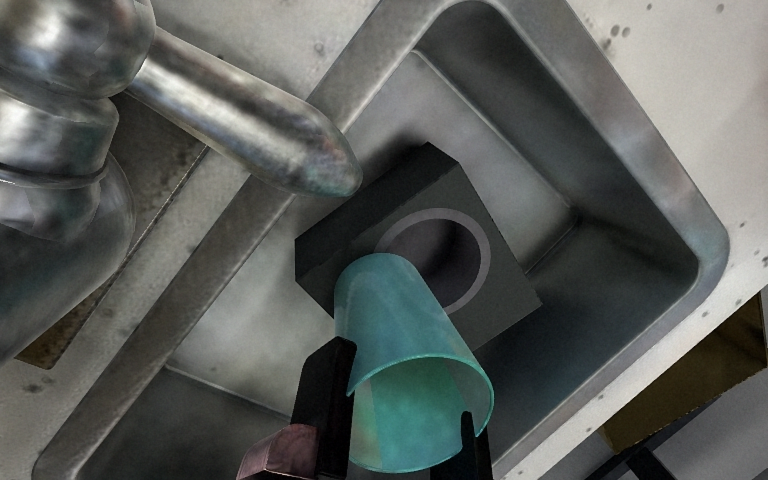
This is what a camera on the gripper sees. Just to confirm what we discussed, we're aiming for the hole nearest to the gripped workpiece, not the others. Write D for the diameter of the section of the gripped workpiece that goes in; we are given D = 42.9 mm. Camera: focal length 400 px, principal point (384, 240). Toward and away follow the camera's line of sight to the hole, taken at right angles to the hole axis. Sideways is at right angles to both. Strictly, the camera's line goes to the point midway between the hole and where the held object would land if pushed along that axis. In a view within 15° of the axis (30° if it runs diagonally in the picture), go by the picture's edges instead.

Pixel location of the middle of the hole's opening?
(431, 267)

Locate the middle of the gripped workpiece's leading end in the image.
(378, 291)

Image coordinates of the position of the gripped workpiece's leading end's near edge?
(359, 256)

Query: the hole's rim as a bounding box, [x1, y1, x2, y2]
[380, 218, 480, 312]

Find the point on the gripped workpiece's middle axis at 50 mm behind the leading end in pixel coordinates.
(406, 376)

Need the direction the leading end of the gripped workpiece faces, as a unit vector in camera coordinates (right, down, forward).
[-0.19, -0.44, 0.88]

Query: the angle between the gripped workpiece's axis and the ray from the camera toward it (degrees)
35°

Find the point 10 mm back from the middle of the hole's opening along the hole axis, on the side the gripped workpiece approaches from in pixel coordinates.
(439, 279)

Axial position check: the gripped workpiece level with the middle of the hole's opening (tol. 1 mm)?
Yes

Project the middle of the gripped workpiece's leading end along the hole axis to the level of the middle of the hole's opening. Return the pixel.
(378, 290)

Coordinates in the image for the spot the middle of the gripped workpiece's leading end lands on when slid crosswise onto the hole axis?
(431, 268)

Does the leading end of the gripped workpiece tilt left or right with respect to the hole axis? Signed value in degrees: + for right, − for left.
1

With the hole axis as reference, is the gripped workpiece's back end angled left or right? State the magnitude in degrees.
Left, 1°

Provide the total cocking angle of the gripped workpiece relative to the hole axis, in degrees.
1°
